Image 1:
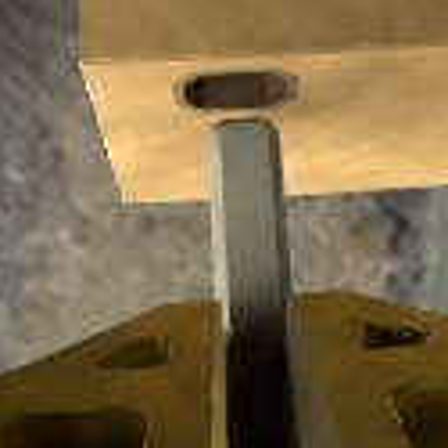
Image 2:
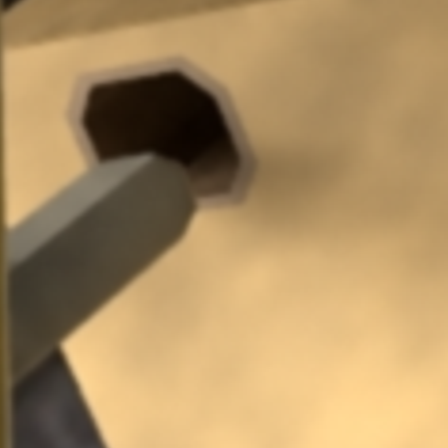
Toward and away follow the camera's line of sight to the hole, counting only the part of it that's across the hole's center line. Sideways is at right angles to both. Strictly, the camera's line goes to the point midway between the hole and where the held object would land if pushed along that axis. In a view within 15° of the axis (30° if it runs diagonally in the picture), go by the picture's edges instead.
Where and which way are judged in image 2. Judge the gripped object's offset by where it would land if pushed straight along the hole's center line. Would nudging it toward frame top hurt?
No
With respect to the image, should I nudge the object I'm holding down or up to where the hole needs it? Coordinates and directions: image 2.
up
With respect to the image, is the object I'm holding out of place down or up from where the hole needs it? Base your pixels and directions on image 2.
down
